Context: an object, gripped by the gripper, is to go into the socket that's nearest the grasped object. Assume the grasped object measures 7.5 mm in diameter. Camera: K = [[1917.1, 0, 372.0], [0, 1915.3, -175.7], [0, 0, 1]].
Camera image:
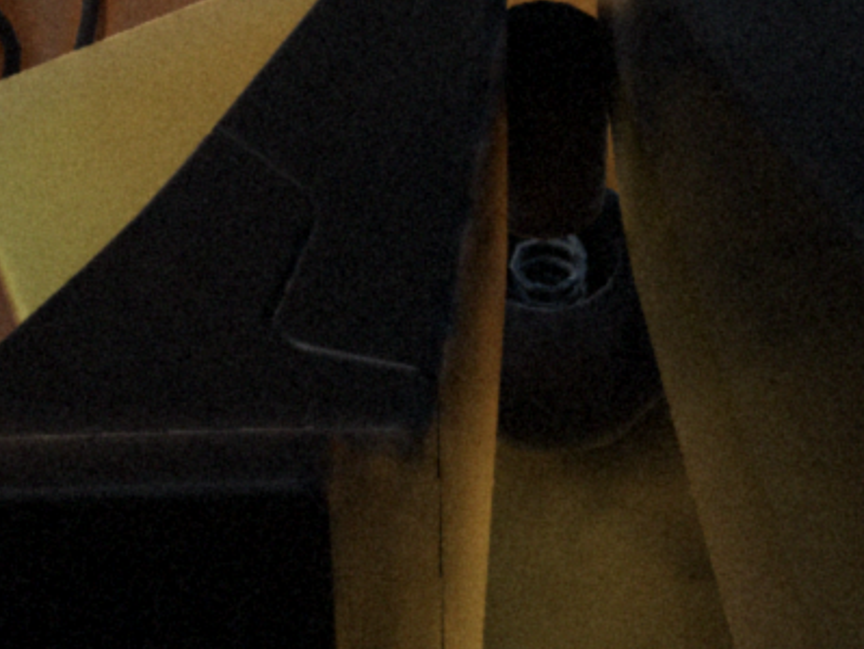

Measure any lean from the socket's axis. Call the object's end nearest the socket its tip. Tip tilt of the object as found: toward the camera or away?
As found, the tip is tilted 10° toward the camera.
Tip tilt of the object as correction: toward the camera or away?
As correction, the tip should be tilted 10° away from the camera.
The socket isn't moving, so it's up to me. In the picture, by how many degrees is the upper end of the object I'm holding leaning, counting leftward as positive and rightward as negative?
-4°
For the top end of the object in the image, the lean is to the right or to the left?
right
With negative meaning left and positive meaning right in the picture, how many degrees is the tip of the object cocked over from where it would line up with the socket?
-4°
